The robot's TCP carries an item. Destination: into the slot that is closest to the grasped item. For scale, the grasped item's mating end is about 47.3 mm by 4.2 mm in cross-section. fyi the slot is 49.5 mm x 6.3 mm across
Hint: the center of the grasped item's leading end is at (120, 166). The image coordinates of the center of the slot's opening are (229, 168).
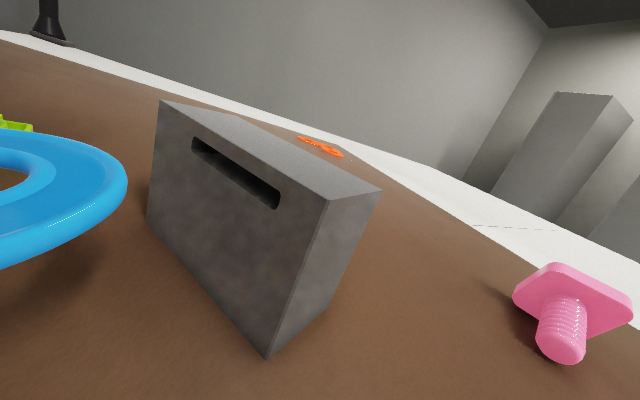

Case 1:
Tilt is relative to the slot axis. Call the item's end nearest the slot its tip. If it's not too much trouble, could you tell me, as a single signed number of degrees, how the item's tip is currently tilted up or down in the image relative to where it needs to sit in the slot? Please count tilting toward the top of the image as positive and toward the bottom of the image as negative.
+7°
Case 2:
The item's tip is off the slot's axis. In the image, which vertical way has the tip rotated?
Up
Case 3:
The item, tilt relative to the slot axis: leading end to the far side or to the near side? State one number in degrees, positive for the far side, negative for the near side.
-2
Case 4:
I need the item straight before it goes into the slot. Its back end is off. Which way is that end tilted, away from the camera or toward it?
Away from the camera.
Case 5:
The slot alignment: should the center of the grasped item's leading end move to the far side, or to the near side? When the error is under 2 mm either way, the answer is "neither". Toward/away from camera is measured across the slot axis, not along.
neither
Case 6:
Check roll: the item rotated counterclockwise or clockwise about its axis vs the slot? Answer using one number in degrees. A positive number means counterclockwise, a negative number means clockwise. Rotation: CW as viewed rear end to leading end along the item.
1
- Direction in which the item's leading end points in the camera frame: [0.58, -0.21, 0.78]
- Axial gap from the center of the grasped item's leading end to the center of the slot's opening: 30.0 mm
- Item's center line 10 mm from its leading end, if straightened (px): (60, 165)
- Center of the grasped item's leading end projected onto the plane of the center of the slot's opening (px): (229, 167)
